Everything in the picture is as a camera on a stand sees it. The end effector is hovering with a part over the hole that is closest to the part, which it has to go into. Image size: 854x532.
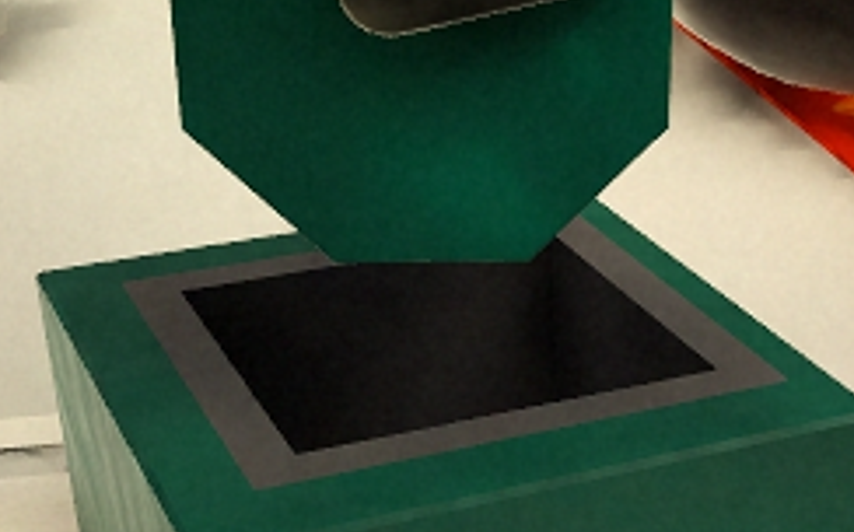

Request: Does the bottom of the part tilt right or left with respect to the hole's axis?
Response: left
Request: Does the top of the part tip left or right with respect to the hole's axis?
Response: right
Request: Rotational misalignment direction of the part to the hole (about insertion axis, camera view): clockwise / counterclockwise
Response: clockwise
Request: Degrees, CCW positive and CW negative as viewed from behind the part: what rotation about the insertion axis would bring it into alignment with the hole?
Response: 18.6°
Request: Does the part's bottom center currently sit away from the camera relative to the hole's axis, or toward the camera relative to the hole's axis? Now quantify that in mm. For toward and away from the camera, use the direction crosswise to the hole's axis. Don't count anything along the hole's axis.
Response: 0.5 mm toward
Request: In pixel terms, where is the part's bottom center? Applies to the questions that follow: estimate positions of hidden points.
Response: [429, 184]
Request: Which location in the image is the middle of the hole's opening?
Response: [437, 328]
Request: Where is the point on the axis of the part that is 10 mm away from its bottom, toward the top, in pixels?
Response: [426, 77]
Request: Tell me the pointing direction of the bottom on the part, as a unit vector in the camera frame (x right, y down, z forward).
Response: [-0.04, 0.87, 0.49]
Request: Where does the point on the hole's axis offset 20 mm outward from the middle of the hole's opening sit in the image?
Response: [424, 125]
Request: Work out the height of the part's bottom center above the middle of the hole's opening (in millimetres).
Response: 14.5
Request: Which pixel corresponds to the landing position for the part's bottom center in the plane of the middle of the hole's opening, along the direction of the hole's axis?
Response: [438, 330]
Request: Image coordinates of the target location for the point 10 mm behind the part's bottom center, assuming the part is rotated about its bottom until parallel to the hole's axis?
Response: [422, 77]
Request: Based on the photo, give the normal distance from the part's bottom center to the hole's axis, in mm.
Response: 0.5
